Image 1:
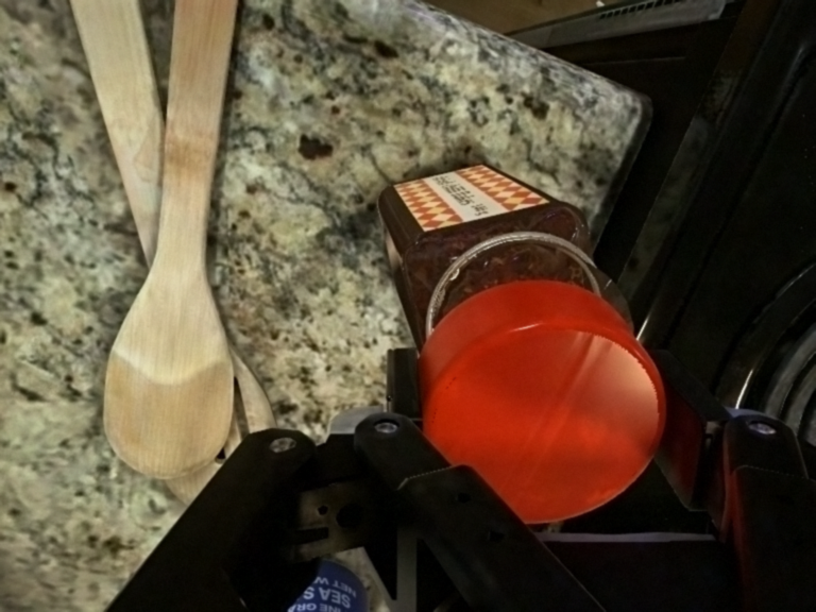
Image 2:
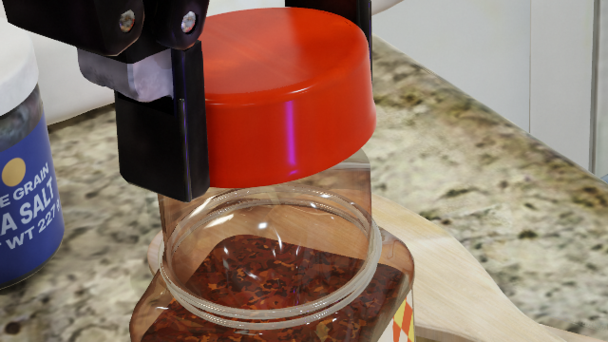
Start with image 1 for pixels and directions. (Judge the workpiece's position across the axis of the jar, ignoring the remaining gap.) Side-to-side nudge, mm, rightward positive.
5.9 mm
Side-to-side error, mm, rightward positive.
-5.9 mm
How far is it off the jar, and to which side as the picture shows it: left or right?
5.9 mm to the left
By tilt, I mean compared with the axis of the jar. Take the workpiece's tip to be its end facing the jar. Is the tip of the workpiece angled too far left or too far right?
Too far right
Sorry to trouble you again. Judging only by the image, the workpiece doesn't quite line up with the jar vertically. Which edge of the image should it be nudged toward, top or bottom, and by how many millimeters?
Top, 5.3 mm
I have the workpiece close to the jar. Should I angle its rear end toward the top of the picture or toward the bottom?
Top
